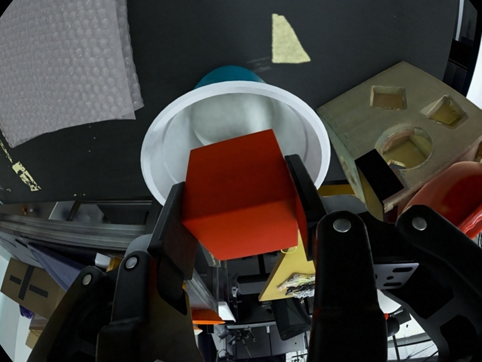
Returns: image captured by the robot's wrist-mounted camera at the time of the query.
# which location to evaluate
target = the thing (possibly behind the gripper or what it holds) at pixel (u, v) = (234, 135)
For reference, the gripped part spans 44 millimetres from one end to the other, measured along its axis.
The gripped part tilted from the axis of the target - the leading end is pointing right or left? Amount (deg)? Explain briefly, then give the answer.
Leading end at [240, 168]
30 mm back along its center line: [245, 211]
If it were straight, that would be at [245, 210]
The difference has a component of 0.5 px right
At about 2.12 px/mm, that's 0.5 / 2.12 = 0.2 mm
Its rear end leans asin(0.2 / 30) = 0° that way
=> 0°

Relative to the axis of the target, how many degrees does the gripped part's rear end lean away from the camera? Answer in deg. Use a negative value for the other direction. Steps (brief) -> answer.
If it were straight, the gripped part would be seen about 42° from end-on
It's seen about 43° from end-on
Its rear end leans 43 - 42 = 1° away from the camera, so its leading end points towards the camera
=> 1

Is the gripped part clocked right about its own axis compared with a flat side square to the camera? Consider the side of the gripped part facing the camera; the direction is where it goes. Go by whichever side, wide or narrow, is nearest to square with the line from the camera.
No

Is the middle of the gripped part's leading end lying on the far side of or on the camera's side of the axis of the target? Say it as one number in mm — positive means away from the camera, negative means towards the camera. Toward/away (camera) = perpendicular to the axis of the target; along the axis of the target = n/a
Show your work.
Leading end at [240, 168], target at [234, 135]
Gap along the axis ≈ 29.0 mm
Pushed straight on, it lands at [237, 140]
Its miss has a component of 5.1 px away from the camera
Scale that way ≈ 1.23 px/mm
Offset = 5.1 / 1.23 = 4.1 mm
=> 4.1

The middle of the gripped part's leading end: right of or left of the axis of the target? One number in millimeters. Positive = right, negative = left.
2.0
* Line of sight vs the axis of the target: 32°
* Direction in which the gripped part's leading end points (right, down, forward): [-0.08, -0.72, 0.69]
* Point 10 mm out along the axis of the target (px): [234, 144]
